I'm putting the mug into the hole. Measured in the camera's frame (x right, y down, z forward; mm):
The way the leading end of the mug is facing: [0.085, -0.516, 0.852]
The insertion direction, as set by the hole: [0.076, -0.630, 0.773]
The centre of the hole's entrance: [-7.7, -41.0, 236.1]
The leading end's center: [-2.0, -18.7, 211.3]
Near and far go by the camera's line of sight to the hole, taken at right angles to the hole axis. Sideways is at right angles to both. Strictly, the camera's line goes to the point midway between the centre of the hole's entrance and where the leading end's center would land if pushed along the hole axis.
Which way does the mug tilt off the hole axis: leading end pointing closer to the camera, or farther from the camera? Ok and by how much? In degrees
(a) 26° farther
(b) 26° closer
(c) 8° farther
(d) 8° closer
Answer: c

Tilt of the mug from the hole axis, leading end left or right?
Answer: right

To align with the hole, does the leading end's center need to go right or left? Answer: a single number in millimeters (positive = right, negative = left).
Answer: -8
